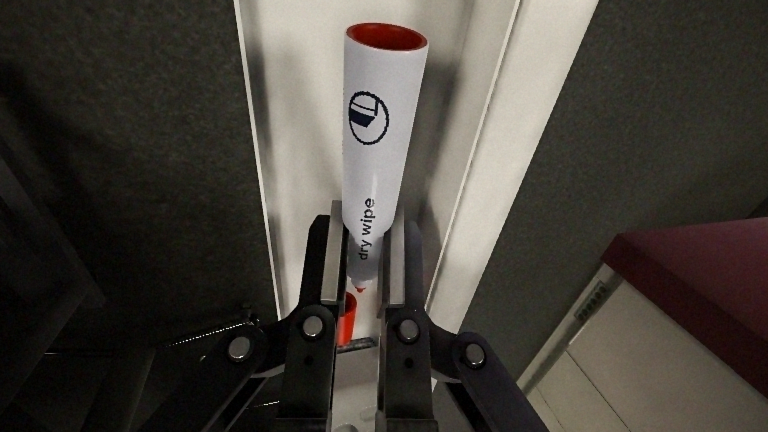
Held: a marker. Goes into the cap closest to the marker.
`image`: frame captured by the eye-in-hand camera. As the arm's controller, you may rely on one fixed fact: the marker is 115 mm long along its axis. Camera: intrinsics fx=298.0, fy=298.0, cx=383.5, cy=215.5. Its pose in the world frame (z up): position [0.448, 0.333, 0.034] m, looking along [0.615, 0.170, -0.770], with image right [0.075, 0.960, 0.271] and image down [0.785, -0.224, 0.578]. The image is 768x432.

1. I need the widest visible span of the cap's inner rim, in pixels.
23
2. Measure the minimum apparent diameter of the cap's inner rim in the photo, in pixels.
18
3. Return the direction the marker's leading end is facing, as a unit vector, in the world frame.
[0.97, -0.13, -0.20]
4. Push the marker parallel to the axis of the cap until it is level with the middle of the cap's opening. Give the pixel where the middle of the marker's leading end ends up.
(359, 301)
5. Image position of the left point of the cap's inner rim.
(329, 302)
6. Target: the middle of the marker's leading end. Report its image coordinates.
(359, 292)
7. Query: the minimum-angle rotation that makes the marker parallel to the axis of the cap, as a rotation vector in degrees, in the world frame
[-2, -12, -2]
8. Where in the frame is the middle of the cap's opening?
(341, 302)
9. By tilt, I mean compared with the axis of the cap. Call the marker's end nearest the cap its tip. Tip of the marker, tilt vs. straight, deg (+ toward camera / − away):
-12°
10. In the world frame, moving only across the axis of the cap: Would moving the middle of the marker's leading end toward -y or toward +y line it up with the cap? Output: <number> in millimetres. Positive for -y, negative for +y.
9
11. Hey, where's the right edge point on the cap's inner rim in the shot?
(352, 302)
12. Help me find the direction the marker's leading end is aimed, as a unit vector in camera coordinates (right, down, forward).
[-0.11, 0.67, 0.73]
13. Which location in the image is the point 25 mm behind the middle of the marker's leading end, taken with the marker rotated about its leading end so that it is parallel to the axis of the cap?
(362, 255)
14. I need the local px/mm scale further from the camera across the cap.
1.6
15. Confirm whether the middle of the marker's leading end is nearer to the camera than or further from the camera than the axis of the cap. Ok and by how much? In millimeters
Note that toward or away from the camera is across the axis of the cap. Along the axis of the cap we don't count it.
1 mm further
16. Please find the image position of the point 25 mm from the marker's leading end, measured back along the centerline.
(362, 264)
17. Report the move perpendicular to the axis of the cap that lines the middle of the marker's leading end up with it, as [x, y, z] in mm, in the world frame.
[-1.6, -8.9, -1.1]
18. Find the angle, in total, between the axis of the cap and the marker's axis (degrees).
12
